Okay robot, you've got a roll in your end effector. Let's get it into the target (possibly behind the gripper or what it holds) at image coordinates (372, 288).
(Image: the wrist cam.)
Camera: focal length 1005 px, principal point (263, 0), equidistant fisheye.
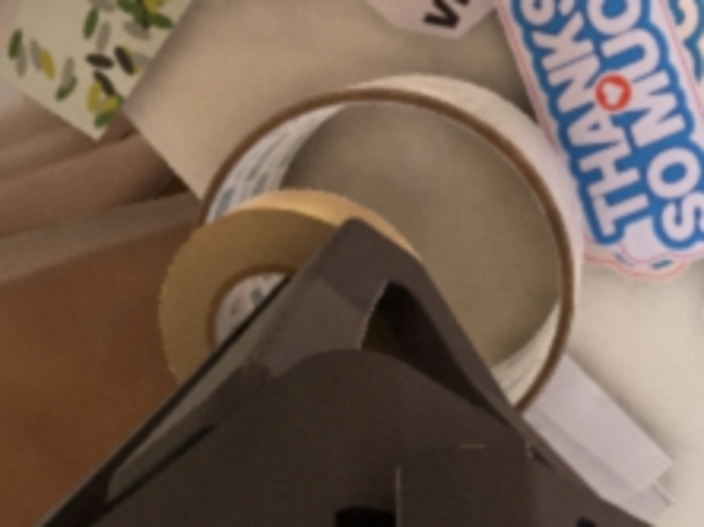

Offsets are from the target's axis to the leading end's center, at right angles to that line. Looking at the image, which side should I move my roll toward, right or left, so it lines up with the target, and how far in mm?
Right, 3 mm
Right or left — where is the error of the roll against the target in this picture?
Left
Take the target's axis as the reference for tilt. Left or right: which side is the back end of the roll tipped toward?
Left
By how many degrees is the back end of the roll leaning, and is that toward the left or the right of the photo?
6.2°, toward the left.
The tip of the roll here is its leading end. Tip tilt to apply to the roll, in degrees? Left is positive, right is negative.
+6.2°
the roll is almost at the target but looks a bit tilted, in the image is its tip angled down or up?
its tip is angled up.
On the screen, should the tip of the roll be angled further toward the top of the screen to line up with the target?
No
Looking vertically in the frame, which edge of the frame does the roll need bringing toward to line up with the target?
The bottom edge
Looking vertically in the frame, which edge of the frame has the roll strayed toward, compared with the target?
The top edge
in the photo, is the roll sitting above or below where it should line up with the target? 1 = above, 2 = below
1
